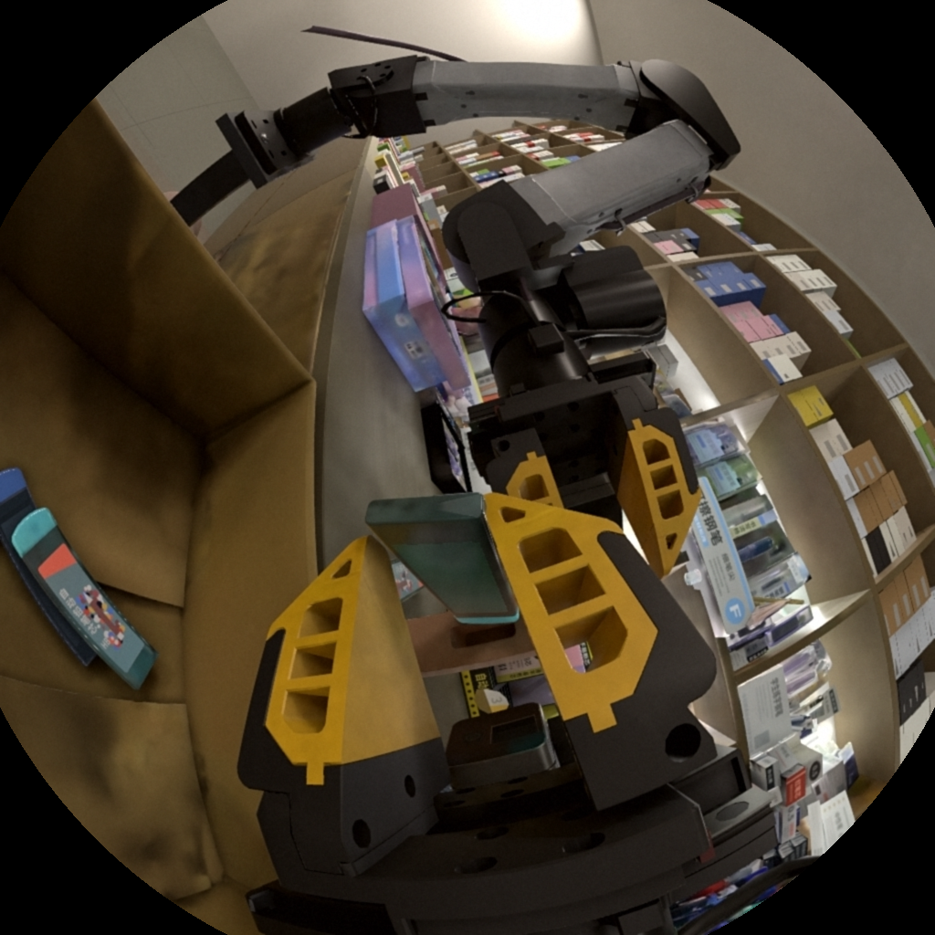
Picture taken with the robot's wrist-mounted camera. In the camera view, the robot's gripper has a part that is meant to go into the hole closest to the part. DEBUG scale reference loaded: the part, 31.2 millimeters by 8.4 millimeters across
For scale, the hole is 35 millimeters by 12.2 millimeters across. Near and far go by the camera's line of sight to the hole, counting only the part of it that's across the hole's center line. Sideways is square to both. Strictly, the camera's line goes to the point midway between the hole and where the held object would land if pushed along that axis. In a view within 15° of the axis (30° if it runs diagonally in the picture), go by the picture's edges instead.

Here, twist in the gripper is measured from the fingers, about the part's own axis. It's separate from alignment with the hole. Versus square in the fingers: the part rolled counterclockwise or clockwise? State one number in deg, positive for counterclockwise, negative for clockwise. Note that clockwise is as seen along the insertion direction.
-16
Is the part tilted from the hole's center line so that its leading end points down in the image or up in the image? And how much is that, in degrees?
6 degrees down
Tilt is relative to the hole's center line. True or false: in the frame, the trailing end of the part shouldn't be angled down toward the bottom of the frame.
False
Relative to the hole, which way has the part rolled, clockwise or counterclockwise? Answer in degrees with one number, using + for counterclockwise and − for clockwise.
-11
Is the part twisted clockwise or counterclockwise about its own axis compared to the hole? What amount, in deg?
11 degrees clockwise
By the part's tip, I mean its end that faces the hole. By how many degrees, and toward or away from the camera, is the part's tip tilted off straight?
3 degrees, away from the camera.
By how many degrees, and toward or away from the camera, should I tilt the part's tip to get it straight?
3 degrees, toward the camera.
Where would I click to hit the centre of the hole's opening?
(481, 632)
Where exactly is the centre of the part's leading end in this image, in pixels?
(489, 616)
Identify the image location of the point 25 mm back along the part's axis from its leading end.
(481, 604)
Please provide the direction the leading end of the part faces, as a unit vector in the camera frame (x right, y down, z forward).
[0.20, 0.59, 0.78]
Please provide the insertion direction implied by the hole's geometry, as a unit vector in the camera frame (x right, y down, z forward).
[0.29, 0.52, 0.80]
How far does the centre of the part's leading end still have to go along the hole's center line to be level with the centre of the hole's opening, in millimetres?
2 mm
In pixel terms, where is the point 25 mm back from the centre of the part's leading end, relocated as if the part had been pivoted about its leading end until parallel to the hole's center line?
(476, 607)
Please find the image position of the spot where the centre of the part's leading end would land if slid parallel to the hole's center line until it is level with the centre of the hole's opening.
(490, 616)
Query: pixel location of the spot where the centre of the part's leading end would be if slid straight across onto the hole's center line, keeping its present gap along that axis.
(481, 631)
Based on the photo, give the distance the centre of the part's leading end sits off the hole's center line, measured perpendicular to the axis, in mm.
9
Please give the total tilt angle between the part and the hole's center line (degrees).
7
